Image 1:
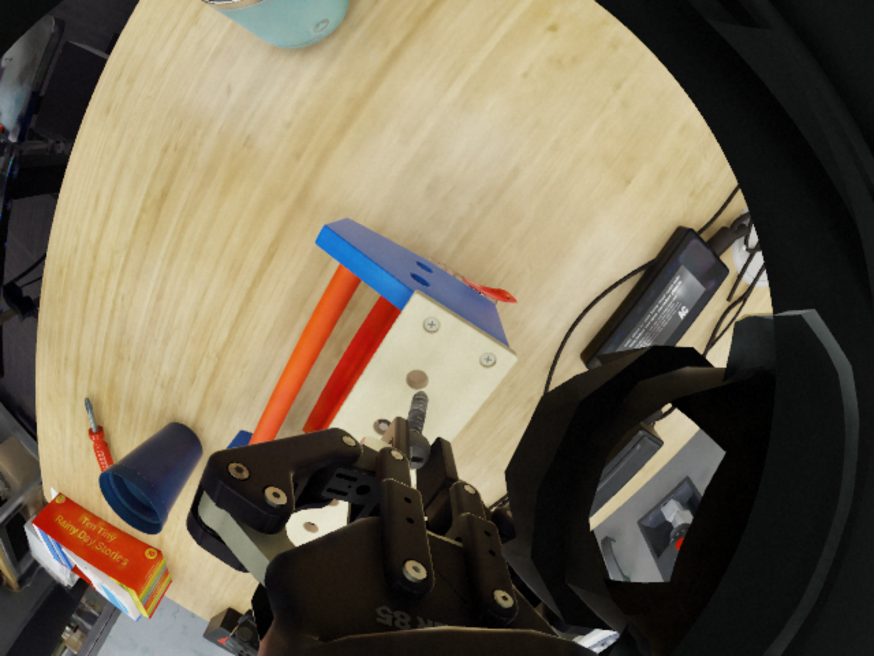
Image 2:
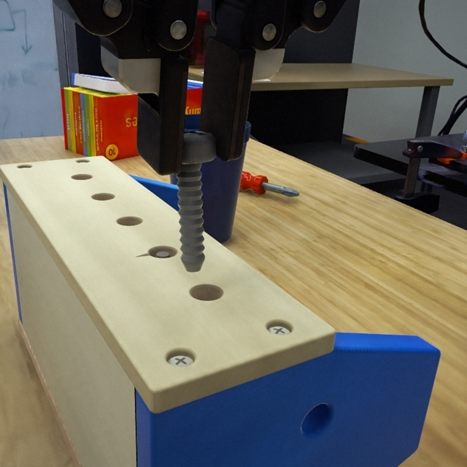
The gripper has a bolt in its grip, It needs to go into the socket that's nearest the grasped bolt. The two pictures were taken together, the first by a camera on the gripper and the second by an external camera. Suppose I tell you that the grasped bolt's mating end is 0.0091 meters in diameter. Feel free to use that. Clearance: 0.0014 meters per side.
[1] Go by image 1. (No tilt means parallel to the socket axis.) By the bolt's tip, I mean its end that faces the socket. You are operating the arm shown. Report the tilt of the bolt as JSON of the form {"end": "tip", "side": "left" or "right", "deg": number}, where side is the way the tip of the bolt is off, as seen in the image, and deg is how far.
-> {"end": "tip", "side": "right", "deg": 2}
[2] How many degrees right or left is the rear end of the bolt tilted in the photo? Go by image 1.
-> 2° left.
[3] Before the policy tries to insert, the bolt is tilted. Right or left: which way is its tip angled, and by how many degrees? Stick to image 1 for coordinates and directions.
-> Right, 2 degrees
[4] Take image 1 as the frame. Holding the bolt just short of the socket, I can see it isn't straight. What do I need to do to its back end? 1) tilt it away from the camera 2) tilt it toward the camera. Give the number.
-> 2
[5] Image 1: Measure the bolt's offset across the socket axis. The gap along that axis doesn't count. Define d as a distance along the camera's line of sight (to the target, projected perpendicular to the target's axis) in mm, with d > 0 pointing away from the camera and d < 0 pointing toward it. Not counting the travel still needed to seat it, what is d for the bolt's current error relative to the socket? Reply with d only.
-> 3.6
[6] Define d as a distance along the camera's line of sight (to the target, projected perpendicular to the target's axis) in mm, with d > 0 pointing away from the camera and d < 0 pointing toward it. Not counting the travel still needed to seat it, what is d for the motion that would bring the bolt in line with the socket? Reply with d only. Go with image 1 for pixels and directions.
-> -3.6
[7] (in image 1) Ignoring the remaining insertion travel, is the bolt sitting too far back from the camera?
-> Yes.
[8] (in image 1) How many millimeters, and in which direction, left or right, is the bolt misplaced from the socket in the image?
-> 3.8 mm, right
